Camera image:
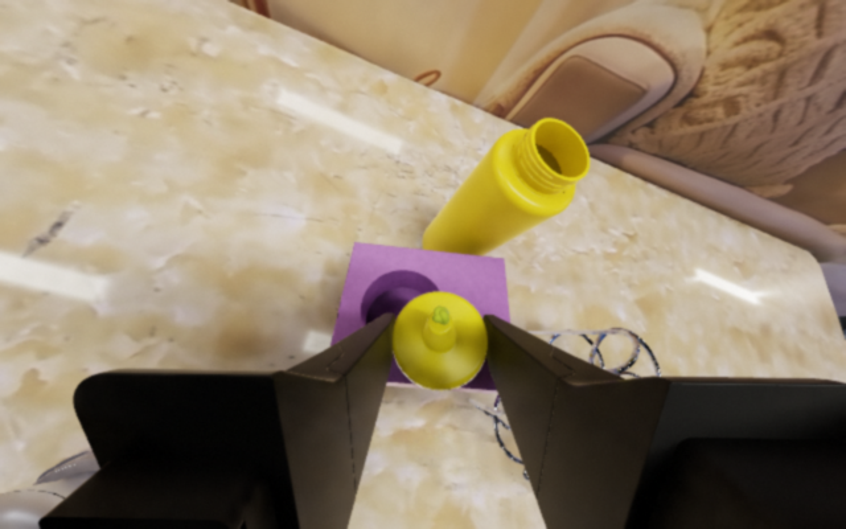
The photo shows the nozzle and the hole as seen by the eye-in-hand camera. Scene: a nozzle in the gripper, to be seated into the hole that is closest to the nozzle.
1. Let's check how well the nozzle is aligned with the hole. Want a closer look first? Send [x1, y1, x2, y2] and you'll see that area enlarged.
[310, 179, 660, 529]
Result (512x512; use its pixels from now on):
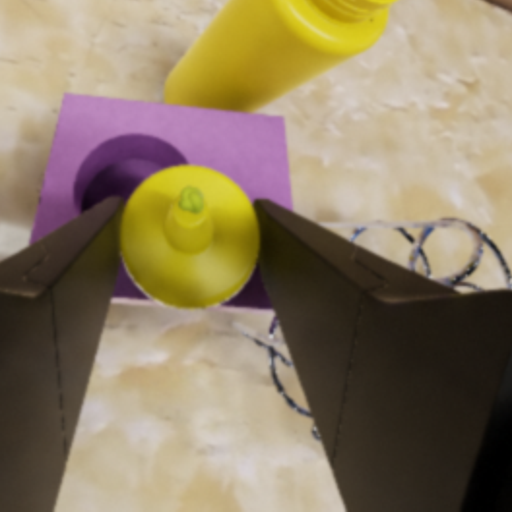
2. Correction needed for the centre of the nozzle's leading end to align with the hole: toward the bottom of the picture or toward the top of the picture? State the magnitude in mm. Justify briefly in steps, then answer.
Leading end at [188, 239], hole at [136, 188]
Gap along the axis ≈ 11.0 mm
Pushed straight in, it lands at [183, 245]
Its miss has a component of 56.0 px toward the bottom of the picture
Scale that way ≈ 2.94 px/mm
Offset = 56.0 / 2.94 = 19.0 mm
Answer: up, 19.0 mm
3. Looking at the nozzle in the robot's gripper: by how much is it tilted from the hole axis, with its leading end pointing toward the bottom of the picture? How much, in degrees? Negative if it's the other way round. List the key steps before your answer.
Leading end at [188, 239]
30 mm back along its center line: [189, 216]
If it were straight, that would be at [208, 214]
The difference has a component of 1.9 px toward the bottom of the picture
At about 4.31 px/mm, that's 1.9 / 4.31 = 0.4 mm
Its tail end leans asin(0.4 / 30) = 1° that way, so its leading end points toward the top of the picture
Answer: -1
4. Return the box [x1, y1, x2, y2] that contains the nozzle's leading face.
[125, 178, 253, 310]
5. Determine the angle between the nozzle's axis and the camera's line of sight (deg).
10°
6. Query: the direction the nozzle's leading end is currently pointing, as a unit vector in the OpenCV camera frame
[0.05, 0.45, 0.89]
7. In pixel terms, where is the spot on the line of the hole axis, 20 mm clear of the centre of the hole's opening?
[138, 168]
